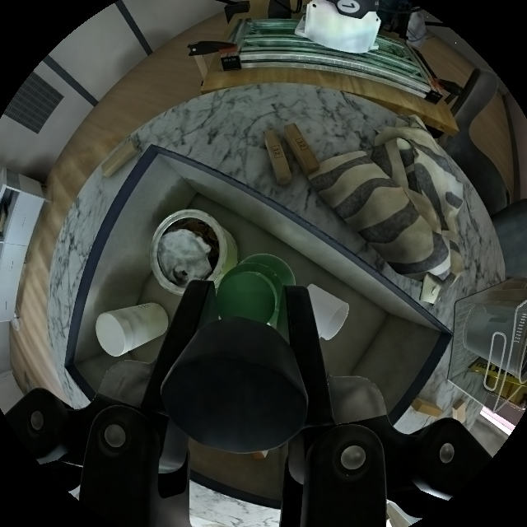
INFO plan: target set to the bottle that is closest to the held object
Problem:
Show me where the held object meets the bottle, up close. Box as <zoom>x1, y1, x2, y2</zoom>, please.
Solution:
<zoom>120, 190, 370, 440</zoom>
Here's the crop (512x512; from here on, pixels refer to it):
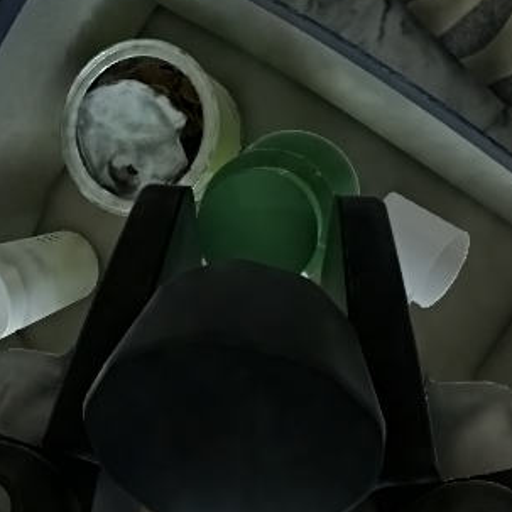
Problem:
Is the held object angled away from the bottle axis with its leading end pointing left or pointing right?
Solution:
left
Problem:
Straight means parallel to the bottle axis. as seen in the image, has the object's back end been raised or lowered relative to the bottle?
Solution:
it's been lowered.
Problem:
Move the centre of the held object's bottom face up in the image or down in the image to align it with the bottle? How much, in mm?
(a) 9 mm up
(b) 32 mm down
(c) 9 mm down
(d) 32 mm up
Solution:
a
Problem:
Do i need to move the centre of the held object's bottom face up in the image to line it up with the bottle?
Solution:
yes
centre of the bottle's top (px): (255, 231)
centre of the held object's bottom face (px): (245, 360)
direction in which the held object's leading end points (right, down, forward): [0.00, -0.10, 1.00]
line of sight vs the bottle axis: 12 degrees
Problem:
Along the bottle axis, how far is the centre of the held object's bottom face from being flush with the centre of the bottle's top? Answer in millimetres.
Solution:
Unclear from nearly end-on: about 21 to 32 mm. A side view would help.
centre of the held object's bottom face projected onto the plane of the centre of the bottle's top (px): (276, 288)
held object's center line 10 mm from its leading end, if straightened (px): (224, 411)
